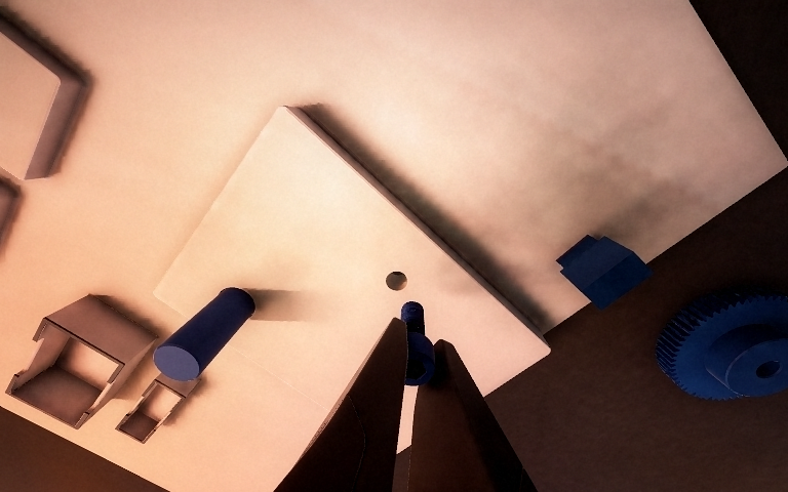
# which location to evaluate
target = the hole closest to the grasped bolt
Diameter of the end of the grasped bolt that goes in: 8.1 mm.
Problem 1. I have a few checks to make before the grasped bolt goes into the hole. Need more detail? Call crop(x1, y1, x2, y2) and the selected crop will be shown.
crop(330, 240, 480, 390)
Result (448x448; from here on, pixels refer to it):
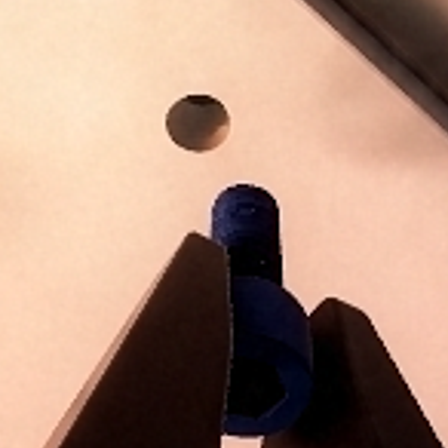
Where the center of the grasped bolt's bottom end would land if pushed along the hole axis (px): [244, 137]
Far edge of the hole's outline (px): [198, 152]
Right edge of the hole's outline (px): [231, 125]
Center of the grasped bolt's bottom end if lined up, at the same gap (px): [192, 195]

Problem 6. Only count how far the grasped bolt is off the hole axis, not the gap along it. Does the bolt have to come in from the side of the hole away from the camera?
Yes

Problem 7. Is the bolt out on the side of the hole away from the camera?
Yes
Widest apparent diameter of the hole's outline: 65 px
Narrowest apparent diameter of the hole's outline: 56 px
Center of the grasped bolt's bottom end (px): [245, 209]
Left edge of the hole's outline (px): [166, 122]
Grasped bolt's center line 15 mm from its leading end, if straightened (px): [246, 292]
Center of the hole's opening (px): [198, 124]
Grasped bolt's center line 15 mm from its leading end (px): [245, 291]
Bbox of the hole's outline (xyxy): [166, 95, 230, 151]
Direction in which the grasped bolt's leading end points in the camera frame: [0.06, -0.36, 0.93]
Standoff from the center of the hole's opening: 17.6 mm
